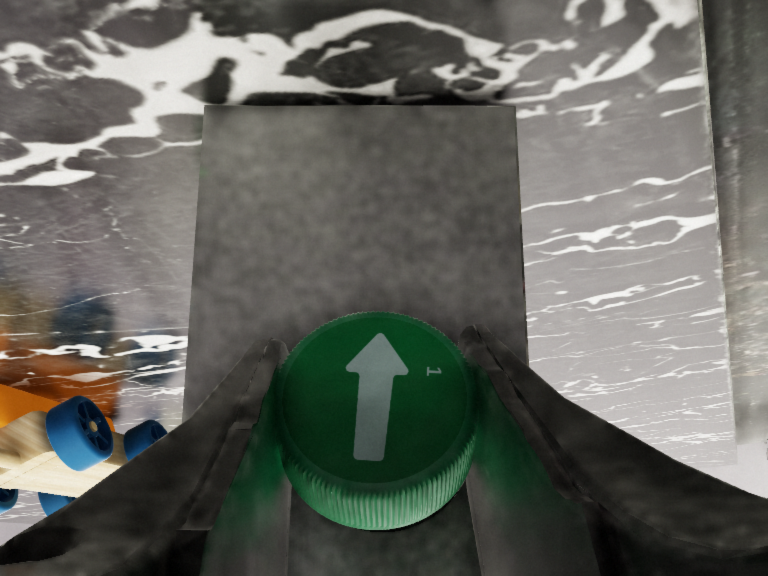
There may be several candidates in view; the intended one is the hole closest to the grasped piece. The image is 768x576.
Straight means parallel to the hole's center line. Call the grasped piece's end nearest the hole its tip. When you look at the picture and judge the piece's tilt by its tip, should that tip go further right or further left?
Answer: The tip should go further left.
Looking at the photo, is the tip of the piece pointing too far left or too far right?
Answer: It's pointing too far right.
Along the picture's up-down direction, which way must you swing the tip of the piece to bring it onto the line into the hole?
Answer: Upward
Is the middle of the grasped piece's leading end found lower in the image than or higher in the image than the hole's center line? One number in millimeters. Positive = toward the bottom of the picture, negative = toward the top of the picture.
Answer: 3.2
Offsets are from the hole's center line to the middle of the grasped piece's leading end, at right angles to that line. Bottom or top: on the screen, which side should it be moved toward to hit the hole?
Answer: top
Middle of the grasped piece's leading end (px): (377, 434)
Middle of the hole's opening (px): (382, 437)
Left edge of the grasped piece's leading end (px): (279, 435)
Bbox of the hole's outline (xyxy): [290, 348, 473, 532]
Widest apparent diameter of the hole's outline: 184 px
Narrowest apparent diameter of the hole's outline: 182 px
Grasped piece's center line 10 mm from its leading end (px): (375, 405)
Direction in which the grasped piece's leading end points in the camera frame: [0.02, 0.56, 0.83]
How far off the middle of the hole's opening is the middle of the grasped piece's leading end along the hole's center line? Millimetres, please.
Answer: Unclear when looking along the axis: probably 12 to 29 mm. A look from the side would settle it.
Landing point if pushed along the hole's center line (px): (377, 456)
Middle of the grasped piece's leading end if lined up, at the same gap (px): (382, 413)
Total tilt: 15°
